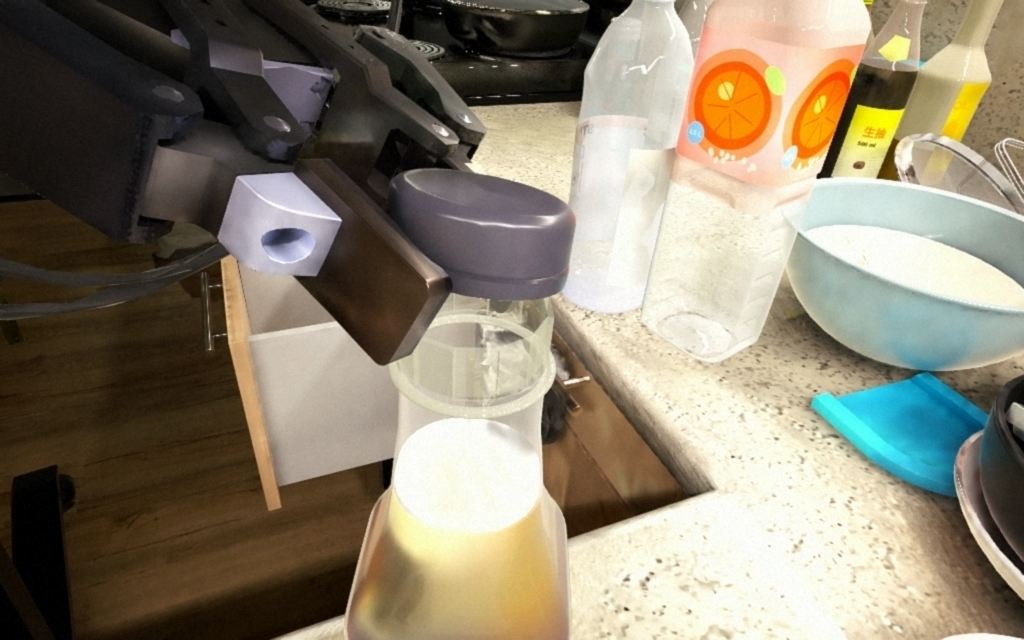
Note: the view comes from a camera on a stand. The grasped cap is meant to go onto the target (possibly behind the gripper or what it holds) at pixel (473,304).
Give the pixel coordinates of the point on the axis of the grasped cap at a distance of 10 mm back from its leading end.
(481, 218)

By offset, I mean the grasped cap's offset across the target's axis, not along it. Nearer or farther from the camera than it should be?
farther

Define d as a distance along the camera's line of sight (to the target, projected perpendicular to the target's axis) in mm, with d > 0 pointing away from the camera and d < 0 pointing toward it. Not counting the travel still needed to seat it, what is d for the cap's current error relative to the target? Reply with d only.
3.9

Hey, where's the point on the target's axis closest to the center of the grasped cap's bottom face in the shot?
(475, 272)

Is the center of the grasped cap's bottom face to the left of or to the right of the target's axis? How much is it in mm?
0.5 mm left

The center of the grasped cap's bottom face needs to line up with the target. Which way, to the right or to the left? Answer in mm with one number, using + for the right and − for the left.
0.5

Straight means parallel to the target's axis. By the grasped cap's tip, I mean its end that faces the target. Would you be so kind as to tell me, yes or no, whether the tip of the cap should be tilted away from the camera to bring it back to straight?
Yes

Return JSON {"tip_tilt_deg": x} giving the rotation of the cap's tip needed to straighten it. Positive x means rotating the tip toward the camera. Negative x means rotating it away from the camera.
{"tip_tilt_deg": -10}

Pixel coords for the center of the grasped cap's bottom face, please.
(473, 263)

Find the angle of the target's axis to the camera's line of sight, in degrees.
57

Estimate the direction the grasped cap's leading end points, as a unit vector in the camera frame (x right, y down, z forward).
[-0.19, 0.90, 0.39]

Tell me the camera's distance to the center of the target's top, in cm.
13.6 cm

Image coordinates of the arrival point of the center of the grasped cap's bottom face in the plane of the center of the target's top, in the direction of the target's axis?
(472, 295)
